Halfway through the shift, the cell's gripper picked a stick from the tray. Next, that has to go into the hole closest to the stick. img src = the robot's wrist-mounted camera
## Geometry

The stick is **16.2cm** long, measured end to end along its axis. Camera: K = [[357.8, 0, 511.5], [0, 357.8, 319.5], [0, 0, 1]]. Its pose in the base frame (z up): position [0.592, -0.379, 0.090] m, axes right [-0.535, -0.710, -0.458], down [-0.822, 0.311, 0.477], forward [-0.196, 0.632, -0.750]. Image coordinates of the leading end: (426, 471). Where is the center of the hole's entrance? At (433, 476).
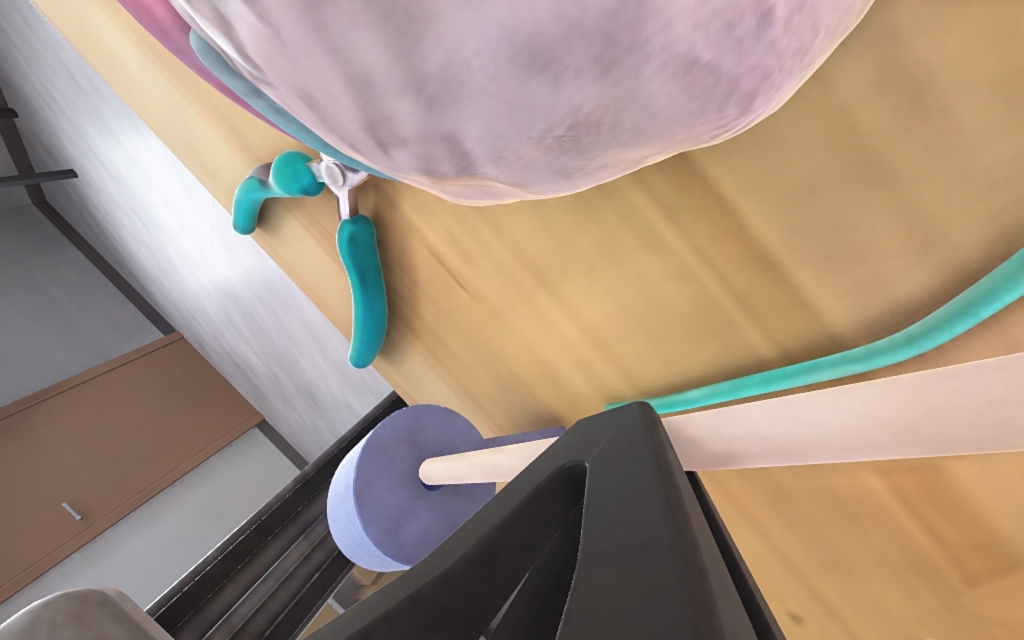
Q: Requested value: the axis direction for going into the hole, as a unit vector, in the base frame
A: [-0.24, 0.97, 0.00]
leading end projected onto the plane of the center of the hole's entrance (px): (414, 478)
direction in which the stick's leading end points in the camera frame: [-0.60, 0.36, 0.71]
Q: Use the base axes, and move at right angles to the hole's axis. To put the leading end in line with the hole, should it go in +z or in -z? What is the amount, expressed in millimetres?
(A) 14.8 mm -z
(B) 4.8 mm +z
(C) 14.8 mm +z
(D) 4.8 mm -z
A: D
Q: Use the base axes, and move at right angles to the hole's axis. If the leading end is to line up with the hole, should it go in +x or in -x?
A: -x
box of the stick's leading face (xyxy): [416, 461, 435, 482]
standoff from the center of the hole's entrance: 9.8 mm
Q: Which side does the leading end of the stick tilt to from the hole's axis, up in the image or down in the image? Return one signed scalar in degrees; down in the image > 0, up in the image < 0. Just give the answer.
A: -9
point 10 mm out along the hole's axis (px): (445, 469)
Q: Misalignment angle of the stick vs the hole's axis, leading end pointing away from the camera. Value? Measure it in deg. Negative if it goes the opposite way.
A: 2
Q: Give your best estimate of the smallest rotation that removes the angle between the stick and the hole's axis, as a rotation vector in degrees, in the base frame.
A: [5, 1, 7]
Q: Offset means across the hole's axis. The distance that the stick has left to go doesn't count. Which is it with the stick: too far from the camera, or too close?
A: Too close to the camera, 6.3 mm.
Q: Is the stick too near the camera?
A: Yes
